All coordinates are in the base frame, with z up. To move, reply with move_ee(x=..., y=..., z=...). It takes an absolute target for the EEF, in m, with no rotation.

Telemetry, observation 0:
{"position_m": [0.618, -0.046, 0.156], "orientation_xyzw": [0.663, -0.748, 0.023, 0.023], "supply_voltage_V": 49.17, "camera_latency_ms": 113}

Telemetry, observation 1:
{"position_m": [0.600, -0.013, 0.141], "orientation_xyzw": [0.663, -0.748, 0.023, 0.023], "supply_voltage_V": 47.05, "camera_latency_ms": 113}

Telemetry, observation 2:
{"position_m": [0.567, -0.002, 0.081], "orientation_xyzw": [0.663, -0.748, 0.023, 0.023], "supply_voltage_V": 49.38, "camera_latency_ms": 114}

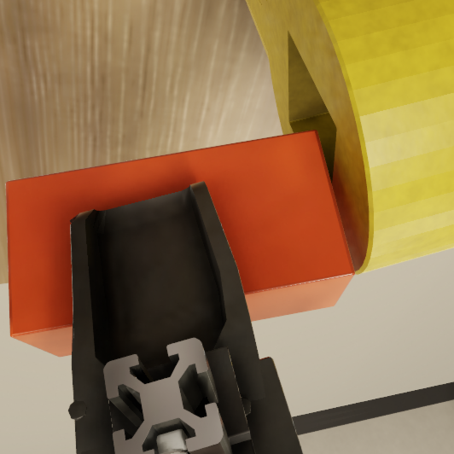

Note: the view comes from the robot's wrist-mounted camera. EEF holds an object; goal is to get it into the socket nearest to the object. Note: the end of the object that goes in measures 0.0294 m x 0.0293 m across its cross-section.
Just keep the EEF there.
move_ee(x=0.567, y=-0.002, z=0.081)
